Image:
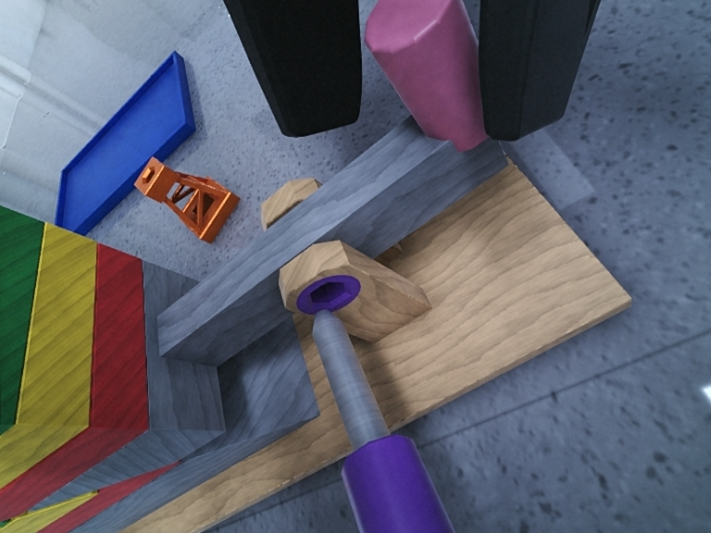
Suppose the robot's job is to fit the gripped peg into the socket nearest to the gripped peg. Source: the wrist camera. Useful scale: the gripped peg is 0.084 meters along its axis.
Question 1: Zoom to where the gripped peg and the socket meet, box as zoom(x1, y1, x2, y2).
zoom(230, 200, 430, 400)
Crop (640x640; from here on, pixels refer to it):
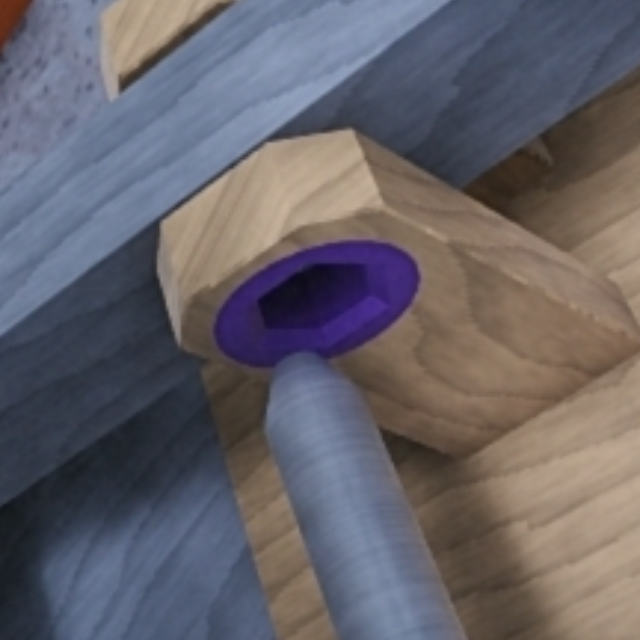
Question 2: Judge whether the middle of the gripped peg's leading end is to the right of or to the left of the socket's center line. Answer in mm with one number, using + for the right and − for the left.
-3.3
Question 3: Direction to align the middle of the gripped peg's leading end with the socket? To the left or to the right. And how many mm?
Right, 3.3 mm
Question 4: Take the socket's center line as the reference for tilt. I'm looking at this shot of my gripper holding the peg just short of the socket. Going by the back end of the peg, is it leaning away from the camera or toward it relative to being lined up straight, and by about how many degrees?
Toward the camera, 8.8°
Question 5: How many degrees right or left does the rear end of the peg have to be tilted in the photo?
2.1° left.
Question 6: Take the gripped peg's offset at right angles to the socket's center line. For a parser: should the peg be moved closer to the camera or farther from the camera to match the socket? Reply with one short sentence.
It should be moved closer to the camera.
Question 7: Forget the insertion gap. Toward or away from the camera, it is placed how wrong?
Too far away from the camera
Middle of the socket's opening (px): [318, 304]
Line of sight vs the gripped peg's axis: 52.4°
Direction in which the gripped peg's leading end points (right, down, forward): [-0.34, -0.66, 0.67]
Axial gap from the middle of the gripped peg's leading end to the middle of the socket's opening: 3.4 mm
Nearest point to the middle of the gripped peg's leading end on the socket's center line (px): [331, 340]
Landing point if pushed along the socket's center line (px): [284, 331]
